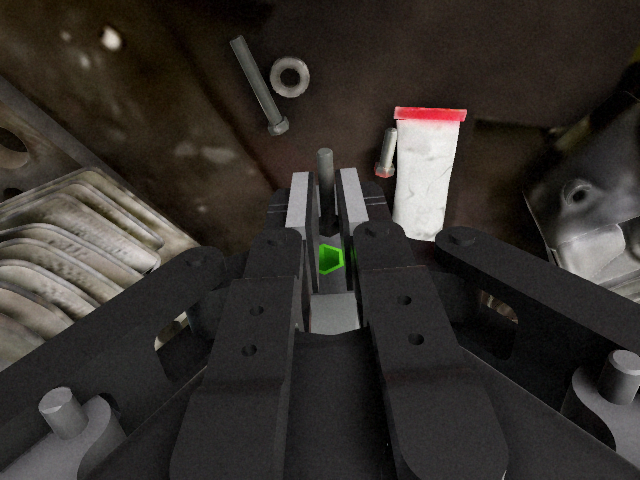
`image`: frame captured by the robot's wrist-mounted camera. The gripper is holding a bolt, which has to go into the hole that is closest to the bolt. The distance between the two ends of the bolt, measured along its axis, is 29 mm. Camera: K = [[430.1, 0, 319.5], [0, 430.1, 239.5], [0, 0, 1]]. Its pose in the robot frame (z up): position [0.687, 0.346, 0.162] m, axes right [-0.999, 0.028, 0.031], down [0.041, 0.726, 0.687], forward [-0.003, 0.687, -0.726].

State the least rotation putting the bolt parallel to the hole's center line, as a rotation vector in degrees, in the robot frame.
[-6, 0, -1]
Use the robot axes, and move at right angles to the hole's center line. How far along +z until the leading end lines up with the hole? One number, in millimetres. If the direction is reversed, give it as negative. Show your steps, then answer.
Move right ≈ -2.4 mm, along [-1.00, -0.03, 0.00]
Move to the far side ≈ 3.9 mm, along [0.00, 0.00, -1.00]
z: -2.4 × 0.0 + 3.9 × -1.0 = -3.9 mm
So: -3.9
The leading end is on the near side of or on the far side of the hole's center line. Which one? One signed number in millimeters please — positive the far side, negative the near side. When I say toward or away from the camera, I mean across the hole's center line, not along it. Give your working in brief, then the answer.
Leading end at (329, 230), hole at (324, 258)
Gap along the axis ≈ 17.8 mm
Pushed straight in, it lands at (331, 265)
Its miss has a component of 7.5 px to the near side
Scale that way ≈ 1.92 px/mm
Offset = 7.5 / 1.92 = 3.9 mm
So: -3.9
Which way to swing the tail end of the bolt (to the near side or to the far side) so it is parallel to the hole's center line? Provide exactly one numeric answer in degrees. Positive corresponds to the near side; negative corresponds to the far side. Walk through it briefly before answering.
Leading end at (329, 230)
20 mm back along its center line: (325, 179)
If it were straight, that would be at (326, 183)
The difference has a component of 4.0 px to the far side
At about 1.87 px/mm, that's 4.0 / 1.87 = 2.1 mm
Its tail end leans asin(2.1 / 20) = 6° that way, so its leading end points to the near side
So: 6
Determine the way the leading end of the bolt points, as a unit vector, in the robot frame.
[-0.04, 0.99, 0.11]
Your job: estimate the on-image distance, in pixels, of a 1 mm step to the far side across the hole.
1.9
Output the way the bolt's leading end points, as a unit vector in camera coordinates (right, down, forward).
[0.07, 0.79, 0.61]
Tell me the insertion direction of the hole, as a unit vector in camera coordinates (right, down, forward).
[0.05, 0.72, 0.69]
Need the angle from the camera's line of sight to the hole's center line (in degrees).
44
